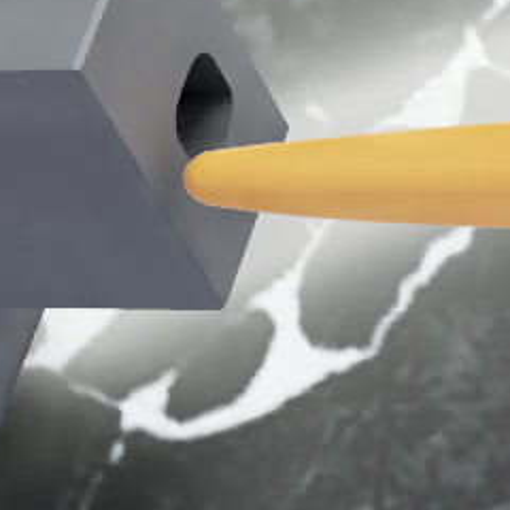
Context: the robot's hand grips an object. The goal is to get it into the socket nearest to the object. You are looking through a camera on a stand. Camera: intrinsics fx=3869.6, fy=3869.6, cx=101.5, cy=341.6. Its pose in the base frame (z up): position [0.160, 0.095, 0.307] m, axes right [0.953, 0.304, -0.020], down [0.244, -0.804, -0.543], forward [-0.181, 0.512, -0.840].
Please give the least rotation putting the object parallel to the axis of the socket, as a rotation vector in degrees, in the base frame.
[-2, 7, 4]

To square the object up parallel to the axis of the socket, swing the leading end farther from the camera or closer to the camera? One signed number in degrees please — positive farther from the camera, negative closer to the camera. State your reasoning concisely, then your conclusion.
If it were straight, the object would be seen about 62° from end-on
It's seen about 54° from end-on
Its rear end leans 62 - 54 = 8° closer to the camera, so its leading end points farther from the camera
Answer: -8

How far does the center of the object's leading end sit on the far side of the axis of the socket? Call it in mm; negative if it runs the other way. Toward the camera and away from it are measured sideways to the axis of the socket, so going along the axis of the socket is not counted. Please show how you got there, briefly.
Leading end at [187, 178], socket at [205, 114]
Gap along the axis ≈ 2.1 mm
Pushed straight in, it lands at [164, 178]
Its miss has a component of 40.8 px closer to the camera
Scale that way ≈ 5.77 px/mm
Offset = 40.8 / 5.77 = 7.1 mm
Answer: -7.1

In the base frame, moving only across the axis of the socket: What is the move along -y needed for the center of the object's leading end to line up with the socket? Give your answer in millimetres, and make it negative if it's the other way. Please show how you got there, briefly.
Move down in the image ≈ -5.2 mm, along [0.25, -0.77, -0.58]
Move farther from the camera ≈ 7.1 mm, along [0.30, 0.63, -0.71]
y: -5.2 × -0.77 + 7.1 × 0.63 = 8.5 mm
Answer: -8.5

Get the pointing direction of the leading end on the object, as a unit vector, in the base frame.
[-0.87, 0.08, -0.49]

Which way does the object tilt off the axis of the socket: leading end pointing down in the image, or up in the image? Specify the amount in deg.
Down, 1 degree

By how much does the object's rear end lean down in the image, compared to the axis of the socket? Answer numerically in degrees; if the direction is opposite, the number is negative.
-1

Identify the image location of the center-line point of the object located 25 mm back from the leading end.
[447, 173]

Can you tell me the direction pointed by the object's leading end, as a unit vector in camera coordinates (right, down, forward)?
[-0.79, -0.01, 0.61]

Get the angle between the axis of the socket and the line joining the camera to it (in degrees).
62 degrees

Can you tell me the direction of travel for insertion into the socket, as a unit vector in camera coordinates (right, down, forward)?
[-0.87, -0.01, 0.49]
